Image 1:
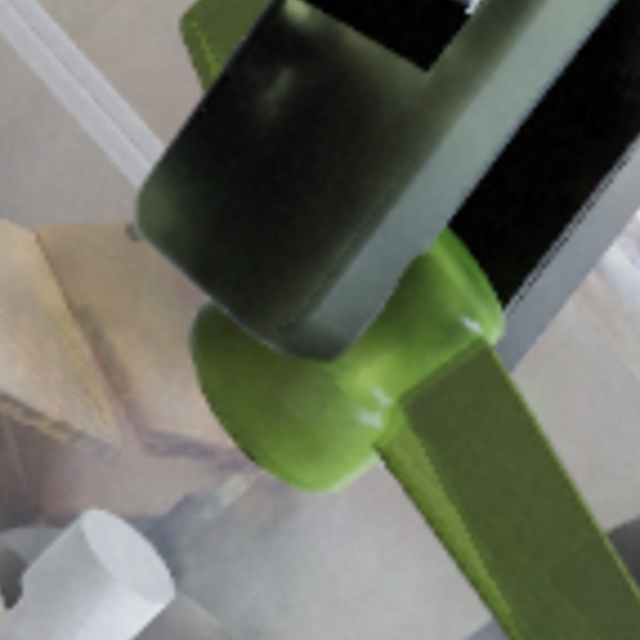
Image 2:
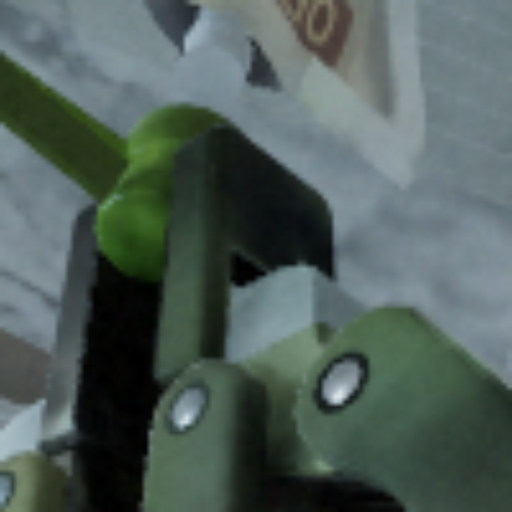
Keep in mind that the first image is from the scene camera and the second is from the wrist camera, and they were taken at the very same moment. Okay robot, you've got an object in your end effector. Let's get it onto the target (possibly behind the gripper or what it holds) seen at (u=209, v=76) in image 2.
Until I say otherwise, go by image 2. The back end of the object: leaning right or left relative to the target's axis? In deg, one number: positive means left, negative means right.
7.9
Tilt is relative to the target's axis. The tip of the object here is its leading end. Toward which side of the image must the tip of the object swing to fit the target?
Left
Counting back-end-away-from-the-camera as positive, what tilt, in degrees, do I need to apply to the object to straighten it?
4.3 degrees
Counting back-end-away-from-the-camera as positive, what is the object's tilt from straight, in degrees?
-4.3 degrees
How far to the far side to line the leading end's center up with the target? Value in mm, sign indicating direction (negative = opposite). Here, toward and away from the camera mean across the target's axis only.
-3
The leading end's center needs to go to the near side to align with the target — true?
yes
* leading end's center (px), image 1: (249, 413)
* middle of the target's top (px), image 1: (129, 555)
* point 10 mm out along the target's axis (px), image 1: (214, 472)
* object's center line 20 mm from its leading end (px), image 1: (450, 262)
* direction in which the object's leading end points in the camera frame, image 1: [-0.74, 0.55, 0.39]
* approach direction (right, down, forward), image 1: [-0.68, 0.67, 0.31]
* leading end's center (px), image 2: (197, 158)
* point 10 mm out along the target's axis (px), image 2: (196, 115)
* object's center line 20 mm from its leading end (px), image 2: (147, 237)
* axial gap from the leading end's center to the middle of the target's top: 14 mm
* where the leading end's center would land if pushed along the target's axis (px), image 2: (215, 100)
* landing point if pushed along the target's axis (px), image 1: (129, 531)
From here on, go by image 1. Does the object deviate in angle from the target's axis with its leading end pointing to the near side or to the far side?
far side
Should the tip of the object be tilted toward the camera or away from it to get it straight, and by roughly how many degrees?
Toward the camera, 5.3°
